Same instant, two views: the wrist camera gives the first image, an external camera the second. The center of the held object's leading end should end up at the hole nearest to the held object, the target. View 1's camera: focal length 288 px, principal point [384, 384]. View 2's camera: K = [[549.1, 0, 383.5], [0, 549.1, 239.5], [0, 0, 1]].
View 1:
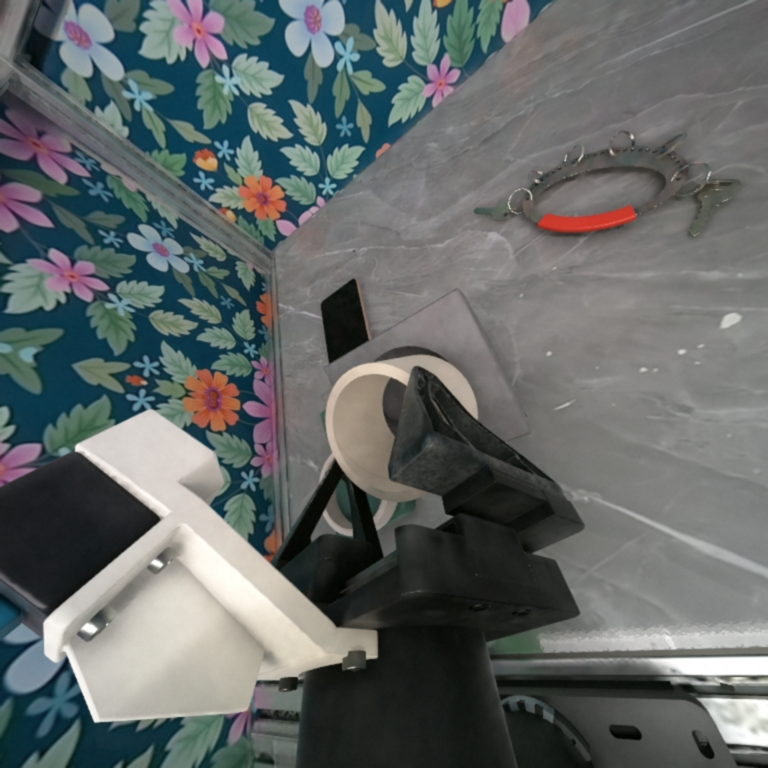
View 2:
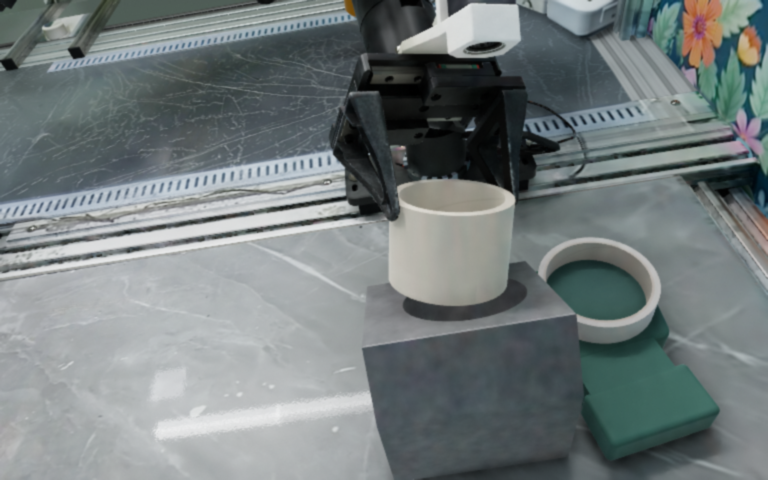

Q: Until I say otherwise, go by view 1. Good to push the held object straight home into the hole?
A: Not yet. Tilt the held object's rear end 13° right and 2° down in the image, pivoting on its leading end. Move the held object 11.5 mm left and 3.0 mm up in the image. Then slide it straight in.
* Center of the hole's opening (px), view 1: [410, 399]
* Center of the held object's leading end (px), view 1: [421, 409]
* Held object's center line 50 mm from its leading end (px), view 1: [386, 429]
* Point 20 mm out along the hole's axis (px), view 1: [403, 407]
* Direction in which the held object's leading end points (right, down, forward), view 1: [0.52, -0.16, 0.84]
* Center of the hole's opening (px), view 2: [463, 296]
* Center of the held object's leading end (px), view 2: [447, 277]
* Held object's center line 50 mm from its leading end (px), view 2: [450, 208]
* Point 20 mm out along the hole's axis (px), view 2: [459, 268]
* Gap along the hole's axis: 12.1 mm
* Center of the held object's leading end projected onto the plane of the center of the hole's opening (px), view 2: [449, 294]
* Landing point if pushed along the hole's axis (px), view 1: [425, 404]
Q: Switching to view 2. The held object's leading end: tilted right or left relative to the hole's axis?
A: Left
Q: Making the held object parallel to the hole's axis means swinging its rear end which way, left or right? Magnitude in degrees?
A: Left, 10°
